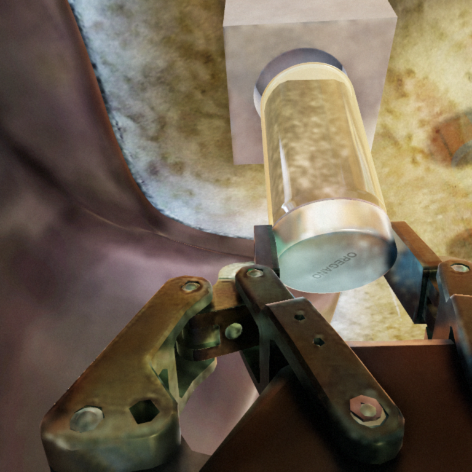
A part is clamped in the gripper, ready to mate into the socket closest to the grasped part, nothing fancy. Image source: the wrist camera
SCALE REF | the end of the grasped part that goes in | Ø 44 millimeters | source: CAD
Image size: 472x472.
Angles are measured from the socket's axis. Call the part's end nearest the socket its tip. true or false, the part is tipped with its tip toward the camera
true
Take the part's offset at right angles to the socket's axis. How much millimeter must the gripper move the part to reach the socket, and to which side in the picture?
2 mm to the left
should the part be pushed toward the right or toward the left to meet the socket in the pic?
toward the left
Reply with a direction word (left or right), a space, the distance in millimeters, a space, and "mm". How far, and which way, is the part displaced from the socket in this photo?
right 2 mm
